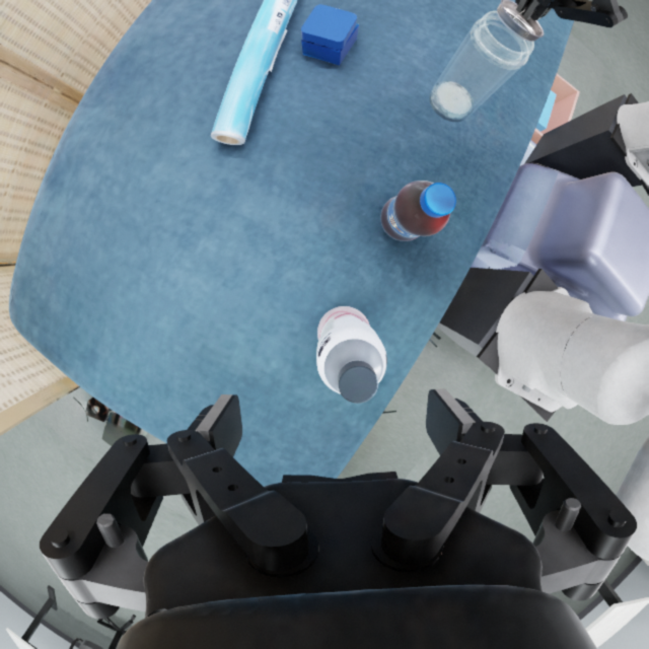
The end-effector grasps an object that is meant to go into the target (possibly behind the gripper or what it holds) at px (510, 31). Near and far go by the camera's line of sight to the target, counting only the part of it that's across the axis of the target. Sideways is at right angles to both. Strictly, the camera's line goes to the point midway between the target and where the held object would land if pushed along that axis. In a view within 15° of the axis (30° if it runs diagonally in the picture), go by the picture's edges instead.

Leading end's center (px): [514, 25]
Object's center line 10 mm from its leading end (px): [520, 20]
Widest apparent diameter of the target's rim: 53 px
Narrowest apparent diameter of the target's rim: 28 px
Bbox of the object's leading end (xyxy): [496, 10, 531, 41]
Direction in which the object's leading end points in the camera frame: [-0.19, 0.00, 0.98]
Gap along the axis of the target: 9.1 mm
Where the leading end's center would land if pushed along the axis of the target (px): [510, 30]
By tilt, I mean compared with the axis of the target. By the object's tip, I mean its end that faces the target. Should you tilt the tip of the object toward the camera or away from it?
away
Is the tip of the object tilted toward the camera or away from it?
toward
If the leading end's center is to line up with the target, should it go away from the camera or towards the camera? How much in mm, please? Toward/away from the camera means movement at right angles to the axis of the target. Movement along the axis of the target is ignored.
2.7 mm towards
